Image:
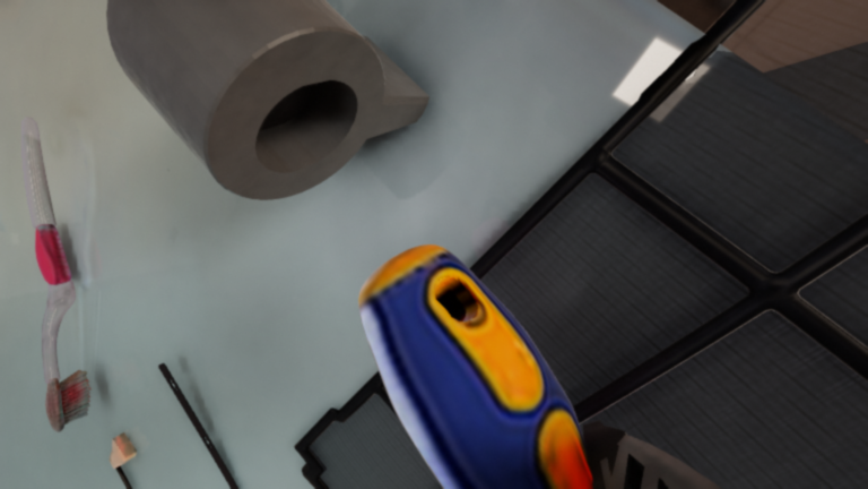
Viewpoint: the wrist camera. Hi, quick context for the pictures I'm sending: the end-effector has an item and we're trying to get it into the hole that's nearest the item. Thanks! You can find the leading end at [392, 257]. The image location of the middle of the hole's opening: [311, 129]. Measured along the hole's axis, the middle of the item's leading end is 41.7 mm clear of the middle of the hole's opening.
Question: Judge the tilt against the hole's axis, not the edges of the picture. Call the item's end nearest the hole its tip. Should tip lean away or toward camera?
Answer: away
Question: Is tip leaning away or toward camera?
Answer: toward
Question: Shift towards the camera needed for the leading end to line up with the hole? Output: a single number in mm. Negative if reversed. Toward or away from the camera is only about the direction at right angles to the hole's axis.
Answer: -6.5
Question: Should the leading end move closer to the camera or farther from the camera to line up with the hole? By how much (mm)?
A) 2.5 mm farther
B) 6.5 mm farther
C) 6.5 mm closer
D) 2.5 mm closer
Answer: B
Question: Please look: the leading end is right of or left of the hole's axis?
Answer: Left
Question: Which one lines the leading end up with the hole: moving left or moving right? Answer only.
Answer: Right
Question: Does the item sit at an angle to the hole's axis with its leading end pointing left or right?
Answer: Right
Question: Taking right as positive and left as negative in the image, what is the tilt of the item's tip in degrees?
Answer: 11°
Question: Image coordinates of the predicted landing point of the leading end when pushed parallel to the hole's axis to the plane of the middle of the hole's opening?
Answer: [279, 134]
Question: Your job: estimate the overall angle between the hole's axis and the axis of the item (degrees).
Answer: 11
